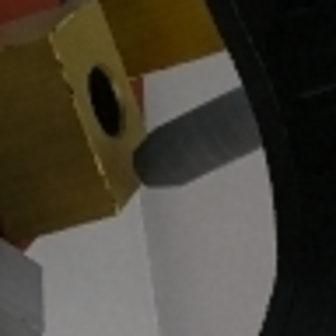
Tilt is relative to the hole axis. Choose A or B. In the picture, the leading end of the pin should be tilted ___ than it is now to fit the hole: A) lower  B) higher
B
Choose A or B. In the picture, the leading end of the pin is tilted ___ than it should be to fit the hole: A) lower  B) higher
A
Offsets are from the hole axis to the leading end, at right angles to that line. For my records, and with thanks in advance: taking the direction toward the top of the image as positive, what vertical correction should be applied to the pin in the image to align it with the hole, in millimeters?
+9 mm
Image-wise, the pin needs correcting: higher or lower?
Higher
